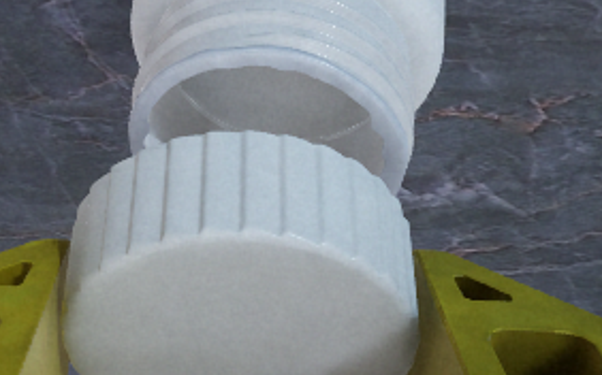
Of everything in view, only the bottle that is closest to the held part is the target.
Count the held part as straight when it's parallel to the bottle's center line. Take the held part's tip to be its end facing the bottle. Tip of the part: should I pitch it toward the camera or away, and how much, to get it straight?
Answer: Toward, 2°
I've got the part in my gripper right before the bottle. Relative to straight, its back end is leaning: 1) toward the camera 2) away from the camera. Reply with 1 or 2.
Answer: 1
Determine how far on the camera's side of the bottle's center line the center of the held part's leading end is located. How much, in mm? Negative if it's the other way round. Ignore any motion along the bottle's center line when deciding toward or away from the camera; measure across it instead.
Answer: -5.7
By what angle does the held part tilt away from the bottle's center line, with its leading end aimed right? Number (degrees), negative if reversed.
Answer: -7
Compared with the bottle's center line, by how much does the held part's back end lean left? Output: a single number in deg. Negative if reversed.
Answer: -7
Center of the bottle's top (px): (264,155)
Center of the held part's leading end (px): (240,247)
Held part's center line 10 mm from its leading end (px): (239,314)
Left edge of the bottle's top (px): (124,130)
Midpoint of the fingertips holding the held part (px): (239,274)
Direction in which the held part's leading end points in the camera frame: [0.05, -0.69, 0.73]
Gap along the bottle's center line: 10.8 mm
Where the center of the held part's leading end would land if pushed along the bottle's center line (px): (251,183)
